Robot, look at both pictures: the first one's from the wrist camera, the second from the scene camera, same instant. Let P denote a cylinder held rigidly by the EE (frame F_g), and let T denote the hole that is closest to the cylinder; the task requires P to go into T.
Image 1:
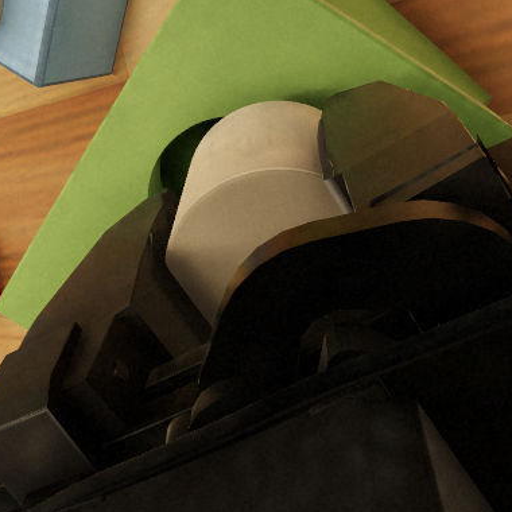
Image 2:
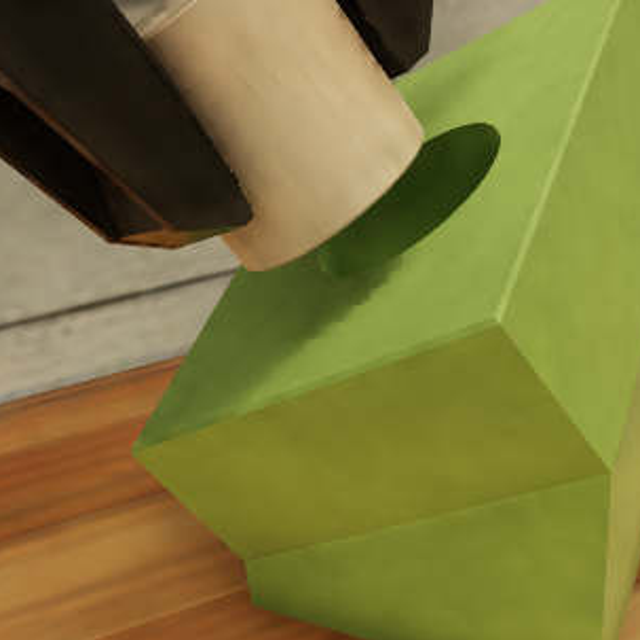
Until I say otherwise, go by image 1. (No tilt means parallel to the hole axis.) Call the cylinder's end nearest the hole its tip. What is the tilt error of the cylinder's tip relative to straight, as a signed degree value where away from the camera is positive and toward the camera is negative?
-4°
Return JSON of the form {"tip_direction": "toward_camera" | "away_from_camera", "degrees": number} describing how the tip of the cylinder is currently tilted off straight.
{"tip_direction": "toward_camera", "degrees": 4}
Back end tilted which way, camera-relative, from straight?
Away from the camera.
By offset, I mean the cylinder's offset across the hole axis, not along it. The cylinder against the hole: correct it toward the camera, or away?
away
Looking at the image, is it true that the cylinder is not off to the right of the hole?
No
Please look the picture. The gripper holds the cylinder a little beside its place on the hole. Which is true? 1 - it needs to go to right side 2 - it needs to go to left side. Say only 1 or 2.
2
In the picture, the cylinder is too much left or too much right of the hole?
Too much right
